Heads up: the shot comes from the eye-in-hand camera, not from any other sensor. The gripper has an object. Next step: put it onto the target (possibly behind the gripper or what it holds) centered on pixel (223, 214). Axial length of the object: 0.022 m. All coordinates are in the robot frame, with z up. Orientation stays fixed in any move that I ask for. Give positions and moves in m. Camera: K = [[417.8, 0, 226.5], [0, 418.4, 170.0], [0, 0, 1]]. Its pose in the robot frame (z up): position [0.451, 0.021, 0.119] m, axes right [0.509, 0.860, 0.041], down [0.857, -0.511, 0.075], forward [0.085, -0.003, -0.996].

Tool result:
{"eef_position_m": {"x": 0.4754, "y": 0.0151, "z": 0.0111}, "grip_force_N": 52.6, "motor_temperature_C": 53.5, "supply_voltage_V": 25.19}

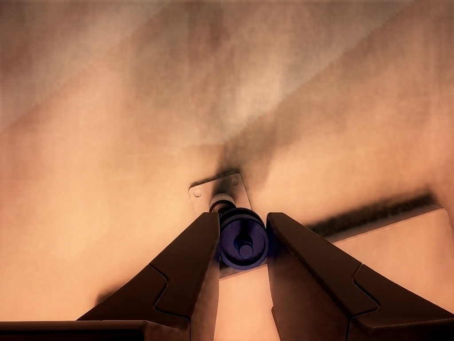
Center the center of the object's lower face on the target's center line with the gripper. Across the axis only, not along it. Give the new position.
{"x": 0.4688, "y": 0.0137, "z": 0.0111}
